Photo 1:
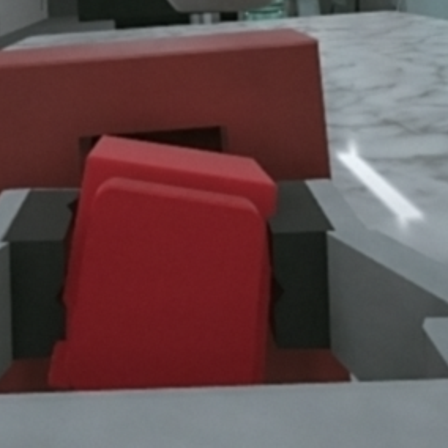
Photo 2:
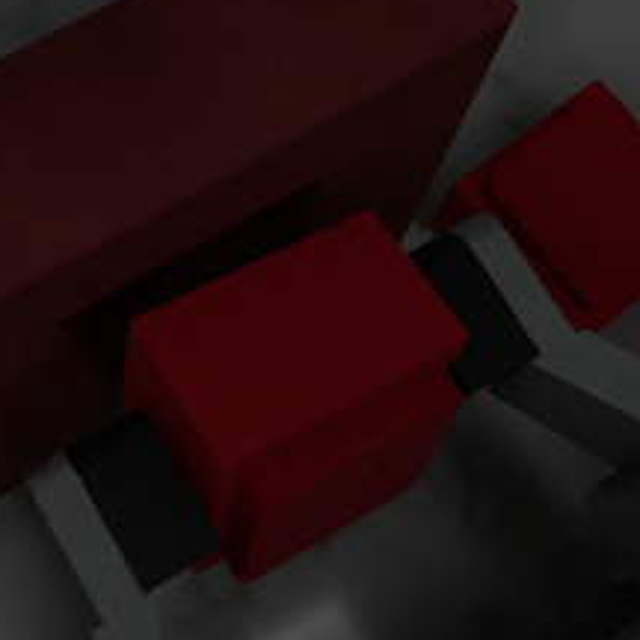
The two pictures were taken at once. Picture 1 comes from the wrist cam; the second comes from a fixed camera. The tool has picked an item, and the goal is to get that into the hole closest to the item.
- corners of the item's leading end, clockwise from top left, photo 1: [102, 135], [253, 158], [238, 339], [72, 312]
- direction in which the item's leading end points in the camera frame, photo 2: [-0.54, -0.74, 0.40]
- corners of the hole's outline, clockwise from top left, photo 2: [62, 321], [323, 175], [299, 263], [89, 384]

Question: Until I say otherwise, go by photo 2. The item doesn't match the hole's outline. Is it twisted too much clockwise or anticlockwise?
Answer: clockwise

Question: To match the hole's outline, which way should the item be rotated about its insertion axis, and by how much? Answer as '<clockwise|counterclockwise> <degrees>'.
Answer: counterclockwise 13
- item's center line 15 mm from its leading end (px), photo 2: [306, 432]

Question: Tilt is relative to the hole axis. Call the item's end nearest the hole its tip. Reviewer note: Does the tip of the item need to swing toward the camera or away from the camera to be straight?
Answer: The tip needs to swing 11° toward the camera.

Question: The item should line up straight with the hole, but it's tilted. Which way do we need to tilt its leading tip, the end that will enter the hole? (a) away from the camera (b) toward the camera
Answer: b

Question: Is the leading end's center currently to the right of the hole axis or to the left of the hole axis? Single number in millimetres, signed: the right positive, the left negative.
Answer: +1.5

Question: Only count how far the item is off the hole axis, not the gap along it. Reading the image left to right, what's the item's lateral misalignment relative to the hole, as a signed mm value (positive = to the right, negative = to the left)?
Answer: +1.5 mm
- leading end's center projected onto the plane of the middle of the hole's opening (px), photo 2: [208, 284]

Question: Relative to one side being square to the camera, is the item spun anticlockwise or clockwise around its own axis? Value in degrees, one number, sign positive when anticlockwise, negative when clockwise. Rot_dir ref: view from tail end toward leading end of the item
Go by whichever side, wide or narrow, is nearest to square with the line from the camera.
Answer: -22
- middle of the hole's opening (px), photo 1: [158, 207]
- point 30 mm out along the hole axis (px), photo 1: [156, 320]
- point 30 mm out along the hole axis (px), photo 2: [329, 504]

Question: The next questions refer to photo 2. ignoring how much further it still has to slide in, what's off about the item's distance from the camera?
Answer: it's too far

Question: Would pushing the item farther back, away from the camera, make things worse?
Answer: Yes
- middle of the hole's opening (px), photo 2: [196, 288]
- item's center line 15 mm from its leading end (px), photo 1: [167, 268]

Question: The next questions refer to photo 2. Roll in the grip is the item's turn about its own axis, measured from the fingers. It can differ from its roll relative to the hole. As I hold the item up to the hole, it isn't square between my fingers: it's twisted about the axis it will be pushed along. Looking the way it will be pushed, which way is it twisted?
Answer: Clockwise
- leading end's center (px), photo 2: [238, 332]
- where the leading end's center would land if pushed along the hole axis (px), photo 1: [166, 212]
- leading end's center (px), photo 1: [166, 232]

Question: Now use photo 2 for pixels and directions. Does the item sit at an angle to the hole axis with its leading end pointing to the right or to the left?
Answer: left

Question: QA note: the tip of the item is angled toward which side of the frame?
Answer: Left
